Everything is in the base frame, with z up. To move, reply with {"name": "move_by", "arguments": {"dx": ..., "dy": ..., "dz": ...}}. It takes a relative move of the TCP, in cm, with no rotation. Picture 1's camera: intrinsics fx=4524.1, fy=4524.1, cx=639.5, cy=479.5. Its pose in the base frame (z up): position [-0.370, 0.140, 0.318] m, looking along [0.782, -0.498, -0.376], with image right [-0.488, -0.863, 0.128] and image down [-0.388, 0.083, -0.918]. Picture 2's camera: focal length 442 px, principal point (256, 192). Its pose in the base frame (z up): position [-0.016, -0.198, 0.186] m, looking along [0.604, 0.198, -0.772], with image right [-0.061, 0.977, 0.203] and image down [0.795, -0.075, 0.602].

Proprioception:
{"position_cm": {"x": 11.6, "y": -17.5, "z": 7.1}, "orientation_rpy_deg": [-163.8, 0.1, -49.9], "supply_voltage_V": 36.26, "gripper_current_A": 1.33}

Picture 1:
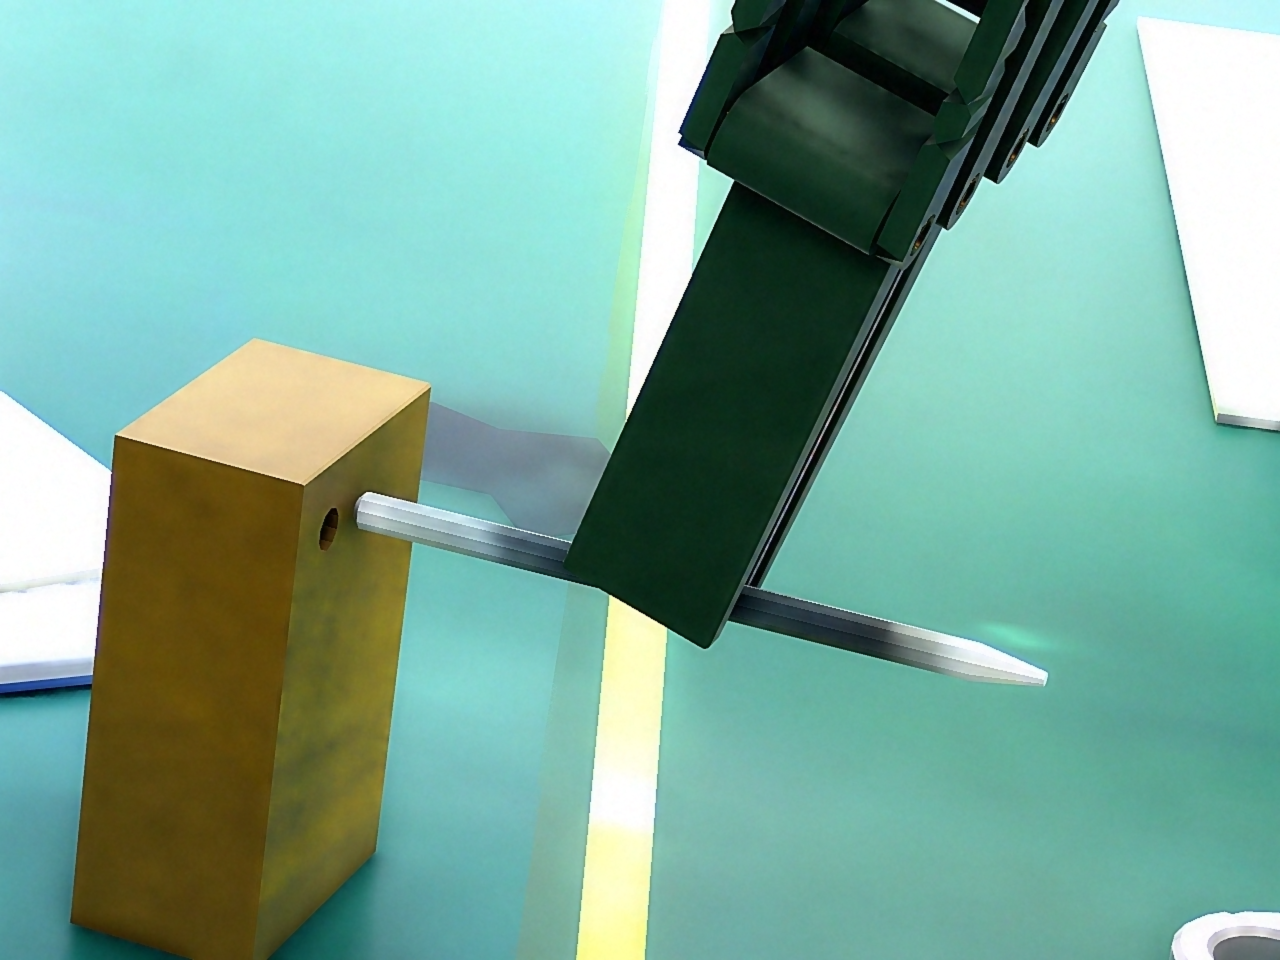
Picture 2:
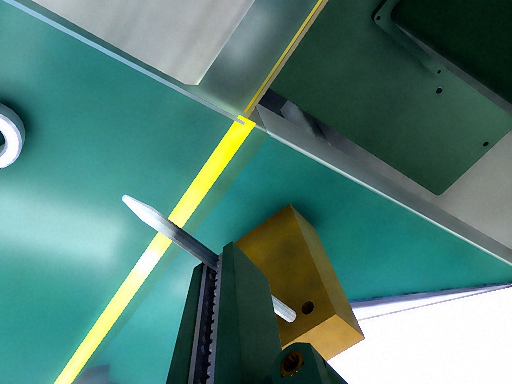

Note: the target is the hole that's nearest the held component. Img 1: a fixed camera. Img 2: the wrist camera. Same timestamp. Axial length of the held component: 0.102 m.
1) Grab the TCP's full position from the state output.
{"x": 11.6, "y": -17.5, "z": 7.1}
